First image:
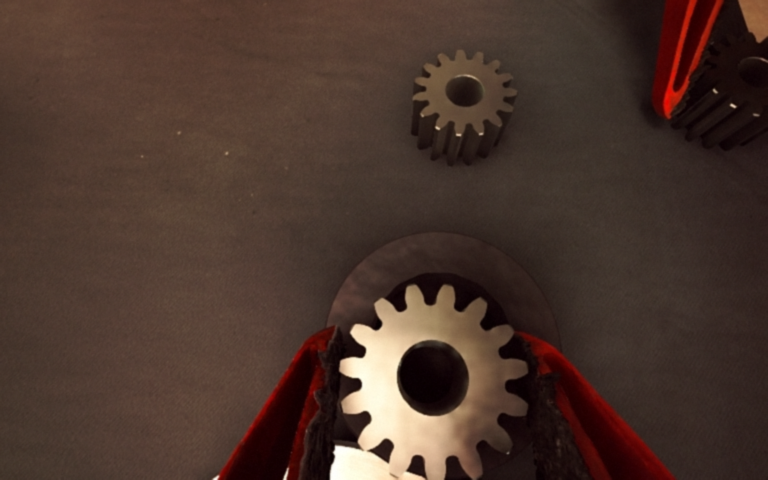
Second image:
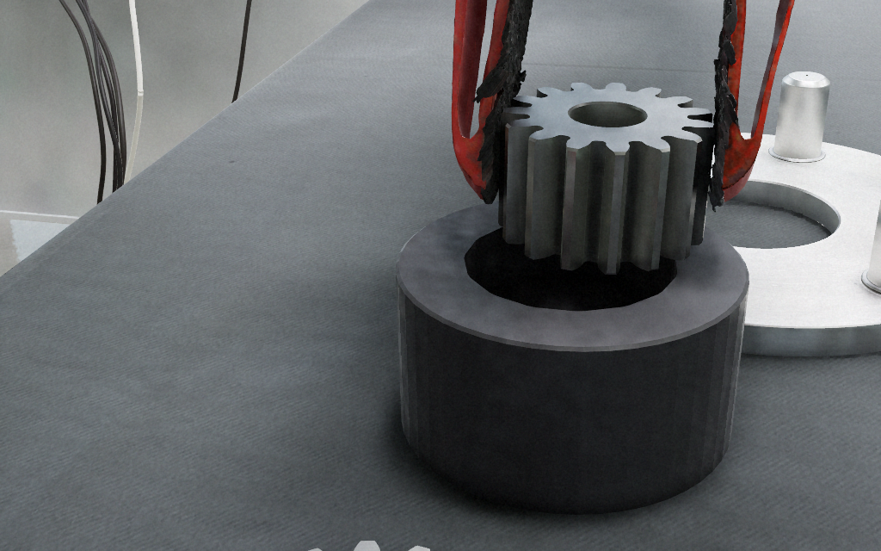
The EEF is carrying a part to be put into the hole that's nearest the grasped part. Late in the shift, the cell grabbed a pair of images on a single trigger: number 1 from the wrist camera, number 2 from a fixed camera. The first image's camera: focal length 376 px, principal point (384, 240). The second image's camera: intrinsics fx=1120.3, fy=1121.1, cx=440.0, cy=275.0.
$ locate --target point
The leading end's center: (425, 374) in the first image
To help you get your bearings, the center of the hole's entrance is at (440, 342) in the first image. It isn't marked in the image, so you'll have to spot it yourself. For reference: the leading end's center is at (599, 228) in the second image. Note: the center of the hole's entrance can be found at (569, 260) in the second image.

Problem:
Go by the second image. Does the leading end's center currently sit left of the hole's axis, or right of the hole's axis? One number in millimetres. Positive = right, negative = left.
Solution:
5.8

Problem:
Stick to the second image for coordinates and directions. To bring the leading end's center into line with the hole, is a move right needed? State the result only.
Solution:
No

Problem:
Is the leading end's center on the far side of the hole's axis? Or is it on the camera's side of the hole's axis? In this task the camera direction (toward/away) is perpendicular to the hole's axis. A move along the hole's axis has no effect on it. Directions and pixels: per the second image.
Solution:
Far side

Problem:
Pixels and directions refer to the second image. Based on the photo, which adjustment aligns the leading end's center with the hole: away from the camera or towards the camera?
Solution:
Towards

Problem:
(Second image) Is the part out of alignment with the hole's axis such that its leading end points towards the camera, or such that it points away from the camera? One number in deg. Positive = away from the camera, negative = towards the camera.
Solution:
1

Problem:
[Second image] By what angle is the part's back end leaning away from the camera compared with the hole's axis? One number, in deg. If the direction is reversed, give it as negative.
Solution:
-1

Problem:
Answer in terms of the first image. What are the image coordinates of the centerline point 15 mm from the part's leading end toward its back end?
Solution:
(429, 375)

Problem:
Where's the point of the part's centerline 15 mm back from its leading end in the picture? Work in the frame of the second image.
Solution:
(604, 161)

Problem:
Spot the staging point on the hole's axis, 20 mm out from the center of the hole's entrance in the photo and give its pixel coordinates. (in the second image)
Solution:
(573, 169)

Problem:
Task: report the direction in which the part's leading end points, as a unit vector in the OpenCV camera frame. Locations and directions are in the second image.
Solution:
[0.00, 0.89, 0.46]

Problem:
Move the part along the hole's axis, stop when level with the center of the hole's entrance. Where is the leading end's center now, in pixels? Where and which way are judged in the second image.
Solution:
(598, 245)

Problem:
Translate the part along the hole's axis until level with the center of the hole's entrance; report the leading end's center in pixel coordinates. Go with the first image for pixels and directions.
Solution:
(425, 373)
